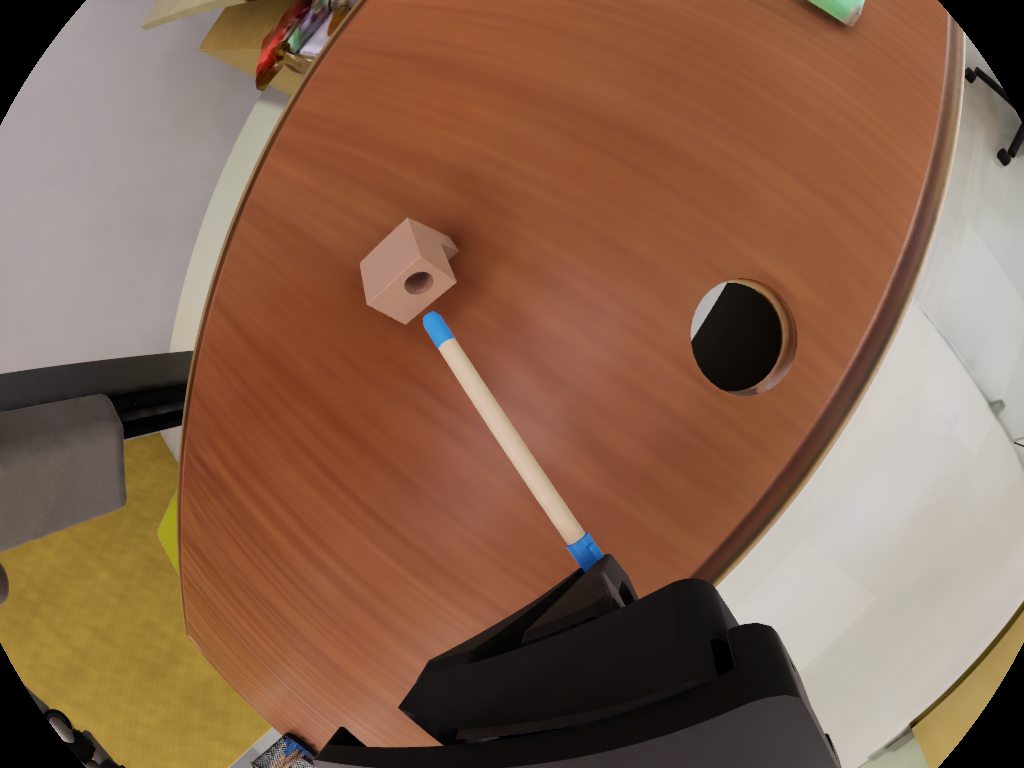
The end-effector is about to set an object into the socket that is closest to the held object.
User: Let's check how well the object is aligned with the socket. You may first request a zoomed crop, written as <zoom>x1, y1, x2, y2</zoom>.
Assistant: <zoom>350, 220, 490, 360</zoom>
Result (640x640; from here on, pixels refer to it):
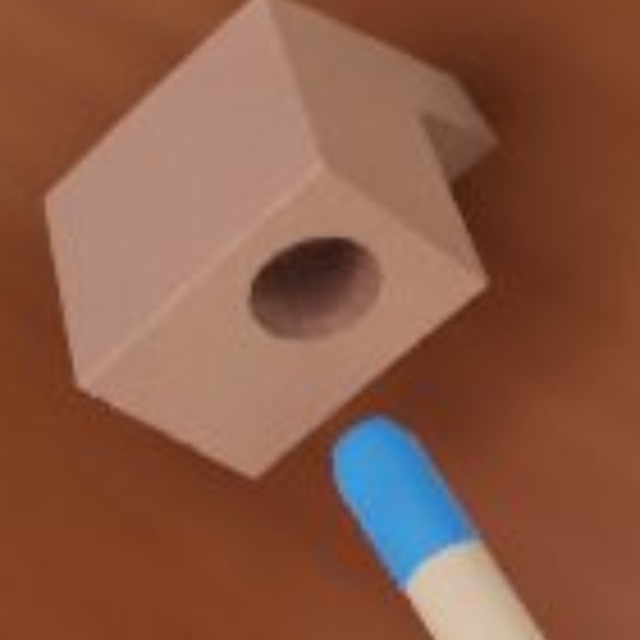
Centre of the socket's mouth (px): (315, 290)
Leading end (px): (361, 439)
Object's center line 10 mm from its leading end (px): (418, 527)
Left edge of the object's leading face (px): (326, 460)
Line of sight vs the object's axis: 65°
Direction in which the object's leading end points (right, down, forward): [-0.55, -0.81, 0.18]
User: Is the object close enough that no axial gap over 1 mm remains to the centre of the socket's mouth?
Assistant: No
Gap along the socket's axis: 23 mm
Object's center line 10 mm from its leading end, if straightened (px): (389, 523)
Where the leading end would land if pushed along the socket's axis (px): (306, 271)
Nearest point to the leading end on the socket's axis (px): (371, 458)
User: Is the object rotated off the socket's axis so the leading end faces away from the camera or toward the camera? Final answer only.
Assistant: Toward
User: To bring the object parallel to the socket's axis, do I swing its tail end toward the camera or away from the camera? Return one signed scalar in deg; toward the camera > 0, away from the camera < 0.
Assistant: 15
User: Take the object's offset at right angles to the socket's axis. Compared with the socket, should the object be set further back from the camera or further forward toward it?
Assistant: Further back
